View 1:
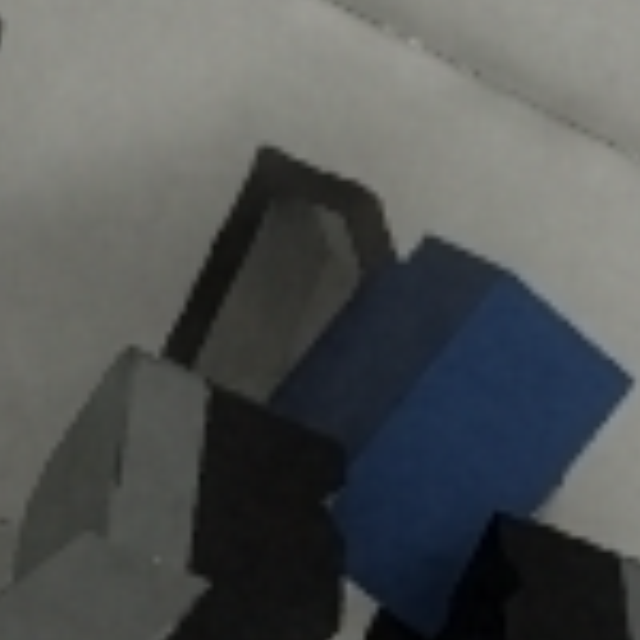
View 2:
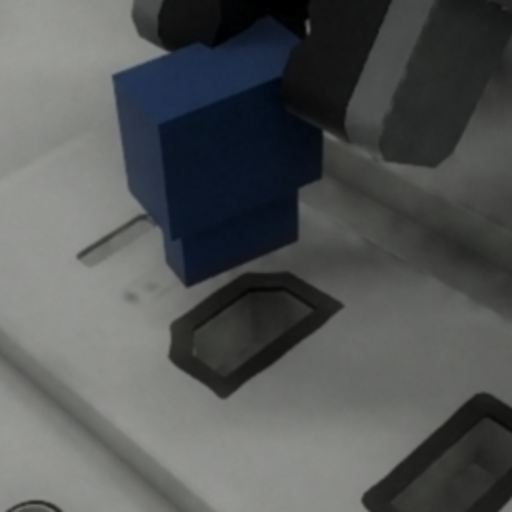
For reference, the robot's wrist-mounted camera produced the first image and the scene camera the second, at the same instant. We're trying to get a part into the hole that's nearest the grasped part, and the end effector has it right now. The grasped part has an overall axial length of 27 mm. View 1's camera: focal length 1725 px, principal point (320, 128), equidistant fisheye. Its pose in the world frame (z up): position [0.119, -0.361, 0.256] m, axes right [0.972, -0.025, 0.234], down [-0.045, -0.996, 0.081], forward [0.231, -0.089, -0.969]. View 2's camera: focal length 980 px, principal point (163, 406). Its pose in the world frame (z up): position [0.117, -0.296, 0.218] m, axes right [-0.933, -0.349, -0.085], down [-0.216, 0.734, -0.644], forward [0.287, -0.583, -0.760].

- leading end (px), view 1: (354, 369)
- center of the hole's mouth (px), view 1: (283, 312)
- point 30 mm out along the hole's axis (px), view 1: (380, 396)
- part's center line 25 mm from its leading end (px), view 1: (460, 451)
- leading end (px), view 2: (228, 247)
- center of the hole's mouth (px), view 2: (246, 324)
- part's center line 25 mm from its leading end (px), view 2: (217, 80)
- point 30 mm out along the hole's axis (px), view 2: (241, 142)
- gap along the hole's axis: 11.1 mm
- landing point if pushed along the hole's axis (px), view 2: (231, 307)
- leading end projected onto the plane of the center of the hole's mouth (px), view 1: (320, 340)
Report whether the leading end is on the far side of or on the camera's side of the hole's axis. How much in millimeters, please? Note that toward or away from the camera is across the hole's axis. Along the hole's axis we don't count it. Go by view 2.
far side, 3.5 mm
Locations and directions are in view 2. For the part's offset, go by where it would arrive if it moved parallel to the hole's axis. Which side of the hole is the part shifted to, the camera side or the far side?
The far side, 3.5 mm.
